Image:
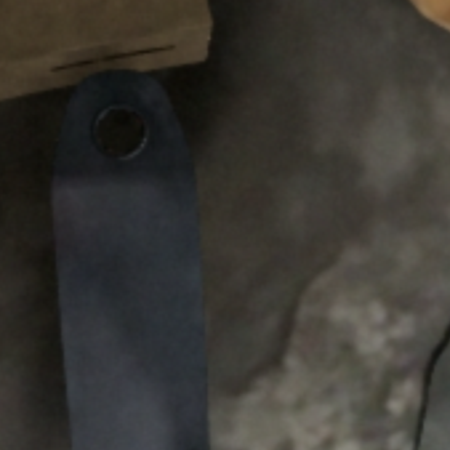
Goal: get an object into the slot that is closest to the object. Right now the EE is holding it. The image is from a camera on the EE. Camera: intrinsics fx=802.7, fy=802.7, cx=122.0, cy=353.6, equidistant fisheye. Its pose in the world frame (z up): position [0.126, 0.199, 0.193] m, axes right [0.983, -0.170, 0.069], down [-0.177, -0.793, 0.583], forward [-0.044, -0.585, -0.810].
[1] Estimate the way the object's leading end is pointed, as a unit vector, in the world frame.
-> [0.12, 0.90, -0.41]
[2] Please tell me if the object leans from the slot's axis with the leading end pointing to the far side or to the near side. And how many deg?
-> 10 deg to the near side
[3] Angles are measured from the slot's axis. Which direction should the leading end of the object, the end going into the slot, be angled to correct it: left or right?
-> left
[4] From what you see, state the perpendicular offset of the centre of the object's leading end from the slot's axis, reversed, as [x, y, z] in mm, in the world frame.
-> [-0.1, -1.1, -1.6]
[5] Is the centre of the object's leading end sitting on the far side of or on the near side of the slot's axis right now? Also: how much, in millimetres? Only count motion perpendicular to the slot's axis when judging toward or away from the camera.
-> 2 mm to the near side
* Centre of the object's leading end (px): (115, 69)
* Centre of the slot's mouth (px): (112, 57)
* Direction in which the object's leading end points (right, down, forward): [-0.07, -0.98, -0.20]
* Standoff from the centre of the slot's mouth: 3 mm
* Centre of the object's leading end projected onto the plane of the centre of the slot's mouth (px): (112, 53)
